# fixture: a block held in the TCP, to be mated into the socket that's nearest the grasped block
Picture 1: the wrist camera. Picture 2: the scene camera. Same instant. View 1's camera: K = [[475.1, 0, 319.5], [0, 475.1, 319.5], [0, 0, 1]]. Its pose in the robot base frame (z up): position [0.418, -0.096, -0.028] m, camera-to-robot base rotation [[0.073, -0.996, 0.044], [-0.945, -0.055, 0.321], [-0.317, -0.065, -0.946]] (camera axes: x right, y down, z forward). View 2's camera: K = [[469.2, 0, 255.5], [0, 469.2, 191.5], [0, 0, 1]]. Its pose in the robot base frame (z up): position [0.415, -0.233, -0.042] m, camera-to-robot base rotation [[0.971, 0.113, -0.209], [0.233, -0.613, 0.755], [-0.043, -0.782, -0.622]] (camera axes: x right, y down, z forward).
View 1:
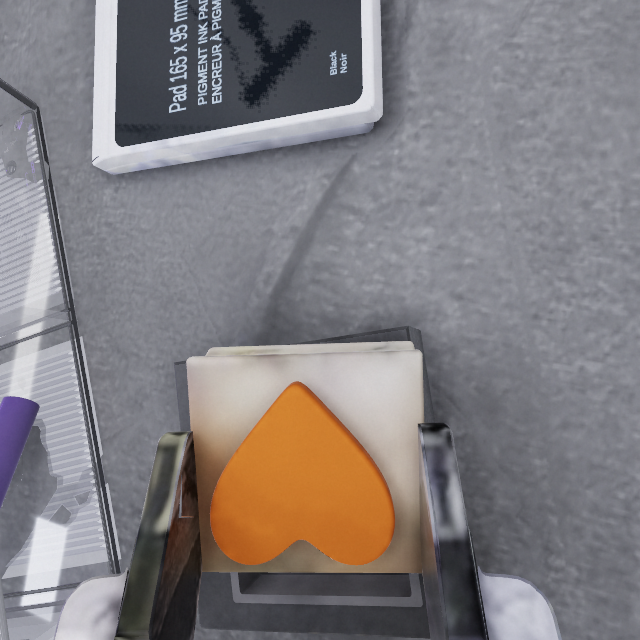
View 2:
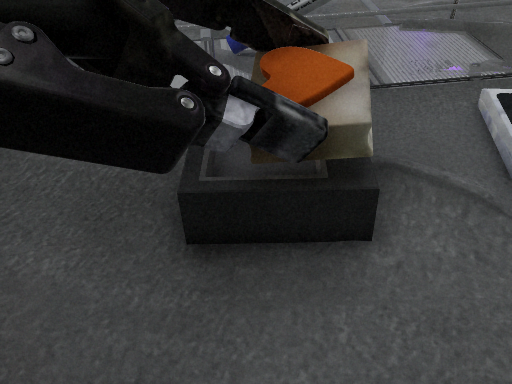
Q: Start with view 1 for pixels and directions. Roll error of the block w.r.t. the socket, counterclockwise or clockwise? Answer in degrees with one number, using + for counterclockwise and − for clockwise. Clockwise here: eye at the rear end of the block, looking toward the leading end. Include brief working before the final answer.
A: Across its leading end, its midline runs from (216, 440) to (415, 436)
Matched to the socket, that would run from (218, 452) to (414, 424)
So it's rolled about 7° clockwise
=> -7
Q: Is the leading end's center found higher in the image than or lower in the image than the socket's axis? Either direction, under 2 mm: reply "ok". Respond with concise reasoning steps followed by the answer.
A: Leading end at (314, 438), socket at (309, 505)
Gap along the axis ≈ 19.4 mm
Pushed straight in, it lands at (336, 427)
Its miss has a component of 80.7 px up in the image
Scale that way ≈ 3.5 px/mm
Offset = 80.7 / 3.5 = 23.1 mm
=> Higher
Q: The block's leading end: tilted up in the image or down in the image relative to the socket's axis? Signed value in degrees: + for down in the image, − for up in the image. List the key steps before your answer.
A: Leading end at (314, 438)
20 mm back along its center line: (305, 469)
If it were straight, that would be at (283, 454)
The difference has a component of 13.8 px down in the image
At about 4.84 px/mm, that's 13.8 / 4.84 = 2.9 mm
Its rear end leans asin(2.9 / 20) = 8° that way, so its leading end points up in the image
=> -8
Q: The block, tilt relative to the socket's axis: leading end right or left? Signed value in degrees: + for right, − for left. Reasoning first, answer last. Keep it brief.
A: Leading end at (314, 438)
20 mm back along its center line: (305, 469)
If it were straight, that would be at (283, 454)
The difference has a component of 21.4 px right
At about 4.44 px/mm, that's 21.4 / 4.44 = 4.8 mm
Its rear end leans asin(4.8 / 20) = 14° that way, so its leading end points left
=> -14
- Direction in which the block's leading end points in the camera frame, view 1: [0.08, -0.07, 0.99]
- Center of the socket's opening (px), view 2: (263, 142)
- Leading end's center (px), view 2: (312, 117)
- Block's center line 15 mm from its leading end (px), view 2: (308, 89)
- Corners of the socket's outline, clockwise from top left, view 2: (215, 116), (312, 113), (321, 174), (205, 177)
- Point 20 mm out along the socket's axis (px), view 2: (262, 104)
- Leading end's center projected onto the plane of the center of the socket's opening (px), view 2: (311, 155)
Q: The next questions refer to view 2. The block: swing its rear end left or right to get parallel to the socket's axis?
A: Right
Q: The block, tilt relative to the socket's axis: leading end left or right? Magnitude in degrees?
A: 10 deg right
